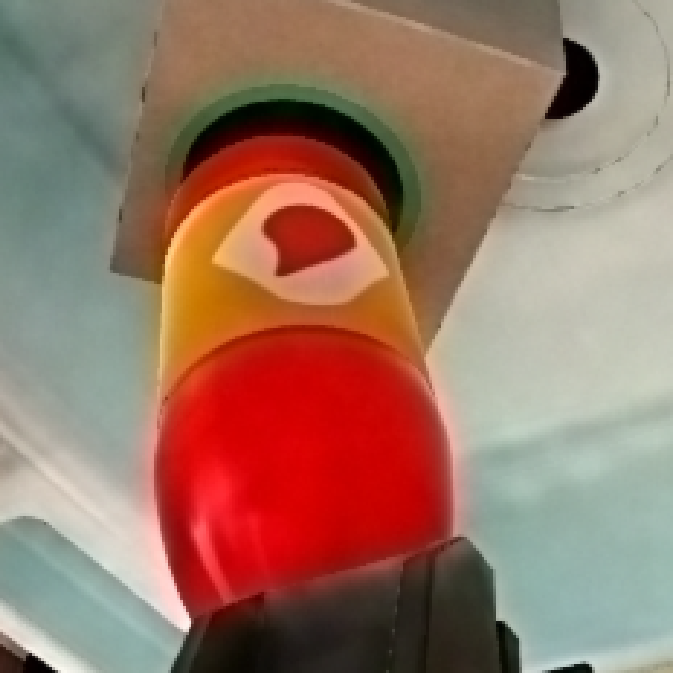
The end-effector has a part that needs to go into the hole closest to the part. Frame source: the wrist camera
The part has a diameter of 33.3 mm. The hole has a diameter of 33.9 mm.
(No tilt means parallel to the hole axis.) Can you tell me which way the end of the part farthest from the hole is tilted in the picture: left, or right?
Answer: Right
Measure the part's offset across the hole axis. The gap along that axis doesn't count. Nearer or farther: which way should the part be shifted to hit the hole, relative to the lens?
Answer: Nearer
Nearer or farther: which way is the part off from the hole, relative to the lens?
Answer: Farther
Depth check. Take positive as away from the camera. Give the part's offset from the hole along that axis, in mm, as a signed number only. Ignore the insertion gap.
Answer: +3.5
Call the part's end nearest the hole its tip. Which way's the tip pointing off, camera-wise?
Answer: Away from the camera.
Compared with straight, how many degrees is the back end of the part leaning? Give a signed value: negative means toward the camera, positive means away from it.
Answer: -10°
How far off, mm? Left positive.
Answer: 0.8 mm
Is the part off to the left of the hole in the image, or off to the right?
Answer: It's off to the left.
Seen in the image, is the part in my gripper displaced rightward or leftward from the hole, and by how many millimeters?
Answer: Leftward, 0.8 mm
